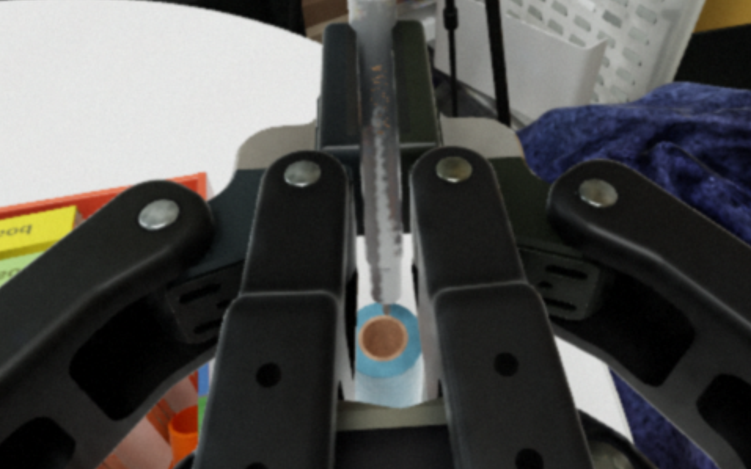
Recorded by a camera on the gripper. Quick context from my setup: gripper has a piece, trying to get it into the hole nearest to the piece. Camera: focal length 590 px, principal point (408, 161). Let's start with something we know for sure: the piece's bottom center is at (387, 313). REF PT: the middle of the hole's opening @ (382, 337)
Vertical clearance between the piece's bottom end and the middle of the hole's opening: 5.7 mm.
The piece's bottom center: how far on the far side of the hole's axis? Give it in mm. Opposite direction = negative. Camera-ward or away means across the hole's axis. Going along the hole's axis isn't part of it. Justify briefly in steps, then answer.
Bottom at (387, 313), hole at (382, 337)
Gap along the axis ≈ 5.7 mm
Pushed straight in, it lands at (387, 323)
Its miss has a component of 14.3 px farther from the camera
Scale that way ≈ 3.09 px/mm
Offset = 14.3 / 3.09 = 4.6 mm
Answer: +4.6

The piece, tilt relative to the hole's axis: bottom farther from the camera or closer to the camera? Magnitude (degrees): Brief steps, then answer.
If it were straight, the piece would be seen about 30° from end-on
It's seen about 35° from end-on
Its tail end leans 35 - 30 = 5° farther from the camera, so its bottom points closer to the camera
Answer: 5 degrees closer

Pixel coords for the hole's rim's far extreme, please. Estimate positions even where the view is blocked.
(382, 318)

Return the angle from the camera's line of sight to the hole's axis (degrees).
27

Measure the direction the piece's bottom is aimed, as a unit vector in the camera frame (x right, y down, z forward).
[0.00, 0.76, 0.65]

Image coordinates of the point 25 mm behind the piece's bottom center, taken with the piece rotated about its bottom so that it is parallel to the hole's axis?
(384, 264)

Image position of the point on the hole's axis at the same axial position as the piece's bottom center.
(382, 328)
